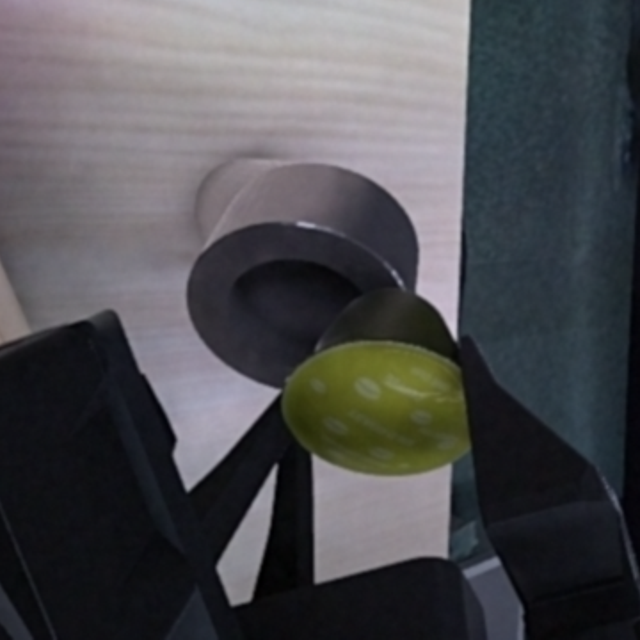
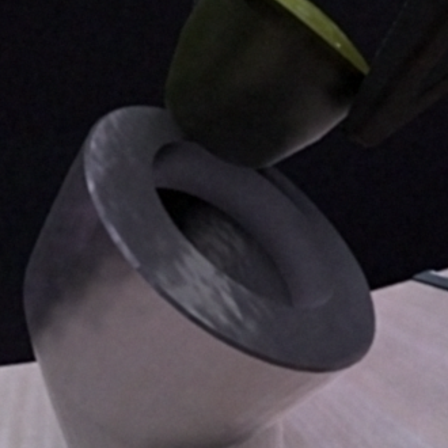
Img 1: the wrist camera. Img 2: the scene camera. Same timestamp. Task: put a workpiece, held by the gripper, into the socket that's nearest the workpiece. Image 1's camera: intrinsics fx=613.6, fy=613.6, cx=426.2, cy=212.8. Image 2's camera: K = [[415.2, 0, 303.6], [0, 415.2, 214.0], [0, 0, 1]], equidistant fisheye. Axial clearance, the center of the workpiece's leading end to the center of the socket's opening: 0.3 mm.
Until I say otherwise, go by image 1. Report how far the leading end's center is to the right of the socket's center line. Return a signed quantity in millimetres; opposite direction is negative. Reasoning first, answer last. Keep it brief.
Leading end at [393, 322], socket at [299, 317]
Gap along the axis ≈ 0.3 mm
Pushed straight in, it lands at [394, 321]
Its miss has a component of 92.9 px to the right
Scale that way ≈ 3.23 px/mm
Offset = 92.9 / 3.23 = 28.8 mm
Answer: 28.8
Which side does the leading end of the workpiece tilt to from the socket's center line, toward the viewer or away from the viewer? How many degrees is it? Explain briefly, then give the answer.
If it were straight, the workpiece would be seen about 43° from end-on
It's seen about 44° from end-on
Its tail end leans 44 - 43 = 1° away from the viewer, so its leading end points toward the viewer
Answer: Toward, 1°
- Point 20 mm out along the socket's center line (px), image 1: [284, 365]
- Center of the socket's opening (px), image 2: [250, 215]
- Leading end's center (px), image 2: [211, 133]
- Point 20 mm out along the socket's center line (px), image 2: [315, 141]
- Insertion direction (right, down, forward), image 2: [-0.64, 0.69, 0.34]
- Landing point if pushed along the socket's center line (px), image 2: [210, 134]
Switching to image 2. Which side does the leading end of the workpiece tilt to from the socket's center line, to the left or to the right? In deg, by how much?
0°
